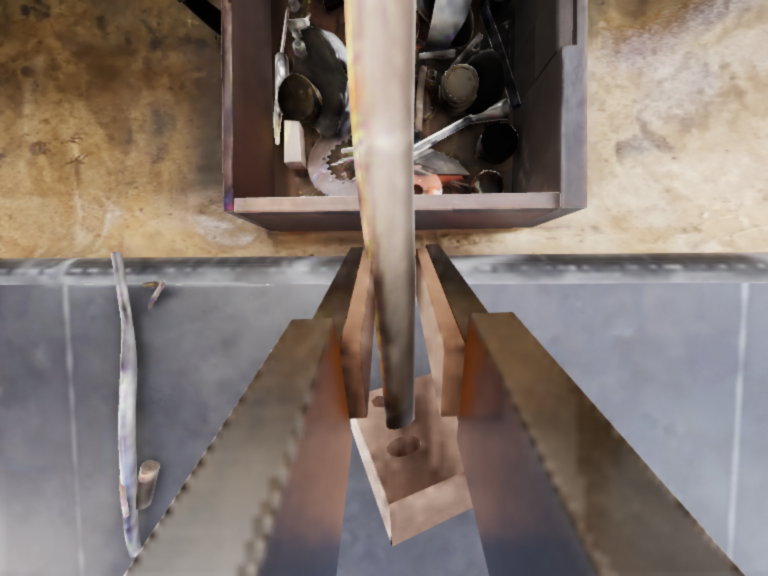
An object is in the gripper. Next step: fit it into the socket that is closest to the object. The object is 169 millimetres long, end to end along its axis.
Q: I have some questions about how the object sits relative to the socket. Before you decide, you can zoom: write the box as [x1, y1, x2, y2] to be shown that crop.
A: [310, 340, 490, 520]
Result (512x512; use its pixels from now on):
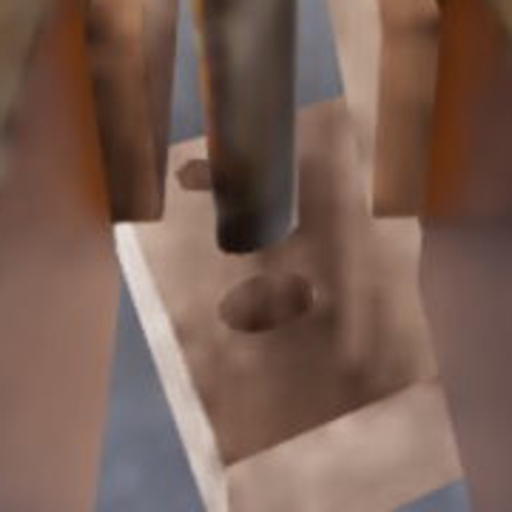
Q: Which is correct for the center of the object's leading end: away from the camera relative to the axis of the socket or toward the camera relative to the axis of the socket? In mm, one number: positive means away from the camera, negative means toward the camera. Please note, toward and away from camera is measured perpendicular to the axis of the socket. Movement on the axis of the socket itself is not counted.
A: 0
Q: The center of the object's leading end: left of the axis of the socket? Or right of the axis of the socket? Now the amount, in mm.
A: left, 1 mm
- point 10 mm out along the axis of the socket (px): x=264, y=241
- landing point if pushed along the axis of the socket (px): x=259, y=300
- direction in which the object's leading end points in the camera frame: [0.05, 0.92, 0.39]
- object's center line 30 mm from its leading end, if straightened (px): x=248, y=35
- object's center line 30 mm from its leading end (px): x=250, y=45
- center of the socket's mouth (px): x=267, y=301
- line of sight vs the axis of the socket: 42°
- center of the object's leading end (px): x=257, y=239
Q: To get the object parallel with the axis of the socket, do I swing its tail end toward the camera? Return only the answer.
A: no
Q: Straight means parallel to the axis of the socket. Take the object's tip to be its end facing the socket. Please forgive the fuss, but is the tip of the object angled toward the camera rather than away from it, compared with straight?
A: No
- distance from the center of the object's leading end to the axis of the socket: 1 mm
